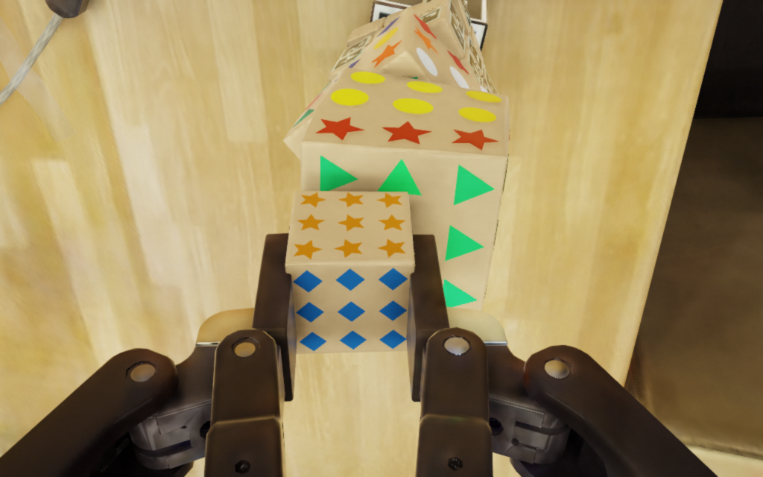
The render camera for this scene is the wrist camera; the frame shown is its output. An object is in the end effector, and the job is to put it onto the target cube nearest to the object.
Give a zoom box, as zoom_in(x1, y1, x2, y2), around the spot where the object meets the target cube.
zoom_in(80, 7, 550, 477)
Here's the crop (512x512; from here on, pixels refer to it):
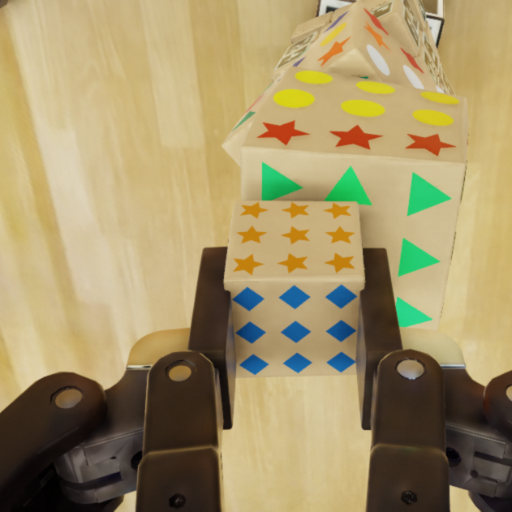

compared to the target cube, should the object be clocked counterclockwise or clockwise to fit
clockwise

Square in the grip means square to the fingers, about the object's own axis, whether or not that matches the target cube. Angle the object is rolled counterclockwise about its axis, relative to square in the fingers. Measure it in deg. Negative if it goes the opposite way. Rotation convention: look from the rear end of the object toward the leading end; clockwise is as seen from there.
0

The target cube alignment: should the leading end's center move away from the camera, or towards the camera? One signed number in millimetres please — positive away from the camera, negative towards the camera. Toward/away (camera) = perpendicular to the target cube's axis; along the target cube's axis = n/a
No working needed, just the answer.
1.6

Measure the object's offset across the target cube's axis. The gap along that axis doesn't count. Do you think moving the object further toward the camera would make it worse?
Yes

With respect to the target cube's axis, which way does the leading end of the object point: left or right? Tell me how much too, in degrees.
10° left

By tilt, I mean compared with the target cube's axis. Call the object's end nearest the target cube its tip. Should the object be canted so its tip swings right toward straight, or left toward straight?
Right

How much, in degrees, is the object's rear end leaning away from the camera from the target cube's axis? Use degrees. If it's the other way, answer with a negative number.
3

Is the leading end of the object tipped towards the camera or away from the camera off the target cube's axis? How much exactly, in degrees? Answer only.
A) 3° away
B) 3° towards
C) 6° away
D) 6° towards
B
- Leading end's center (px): (296, 248)
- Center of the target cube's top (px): (343, 252)
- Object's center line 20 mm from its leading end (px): (296, 301)
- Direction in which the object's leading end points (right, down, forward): [-0.03, -0.61, 0.79]
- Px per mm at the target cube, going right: 3.8
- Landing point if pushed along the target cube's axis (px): (300, 235)
